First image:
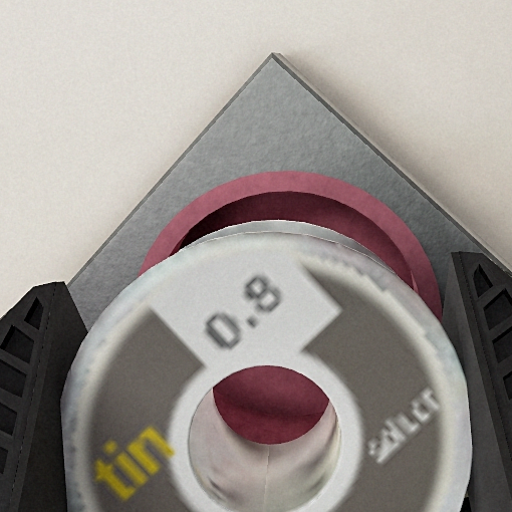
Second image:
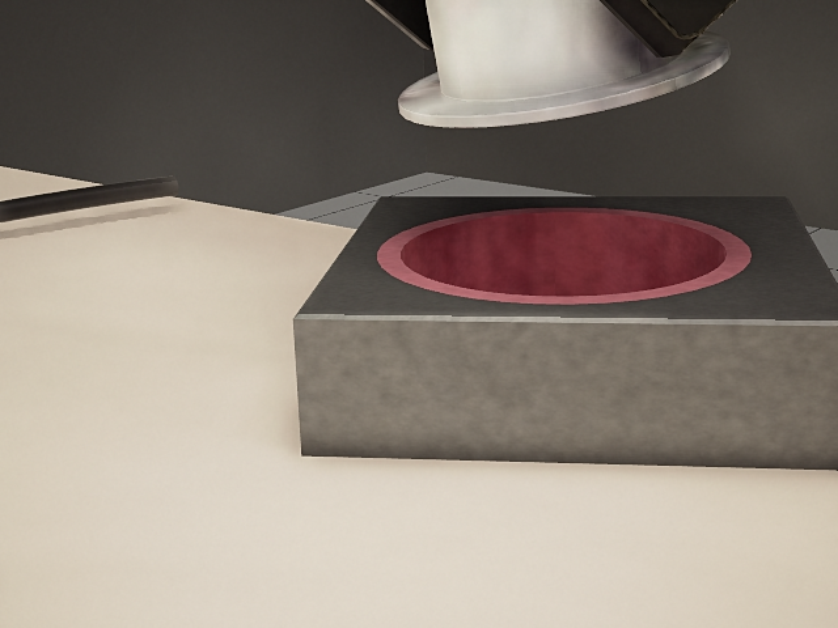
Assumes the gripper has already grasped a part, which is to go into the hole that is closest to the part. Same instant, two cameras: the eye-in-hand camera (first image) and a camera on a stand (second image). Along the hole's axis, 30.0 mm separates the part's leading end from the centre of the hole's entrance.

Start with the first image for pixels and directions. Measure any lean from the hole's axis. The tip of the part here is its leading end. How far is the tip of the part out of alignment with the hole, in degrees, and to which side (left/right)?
2.2 degrees, left
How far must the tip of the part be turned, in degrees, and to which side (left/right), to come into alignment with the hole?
2.2 degrees, right
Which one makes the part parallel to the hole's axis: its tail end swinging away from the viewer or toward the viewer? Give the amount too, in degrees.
away, 9.3°
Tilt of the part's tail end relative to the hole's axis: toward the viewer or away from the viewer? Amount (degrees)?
toward, 9.3°
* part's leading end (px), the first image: [272, 383]
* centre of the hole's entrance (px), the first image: [284, 325]
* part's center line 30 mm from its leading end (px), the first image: [269, 440]
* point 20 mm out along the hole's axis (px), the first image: [277, 361]
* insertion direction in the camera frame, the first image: [0.06, -0.16, 0.98]
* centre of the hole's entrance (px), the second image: [561, 249]
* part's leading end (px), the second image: [562, 84]
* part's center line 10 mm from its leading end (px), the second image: [553, 27]
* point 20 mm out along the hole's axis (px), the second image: [561, 140]
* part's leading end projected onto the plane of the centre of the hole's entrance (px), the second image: [561, 249]
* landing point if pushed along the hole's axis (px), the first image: [283, 325]
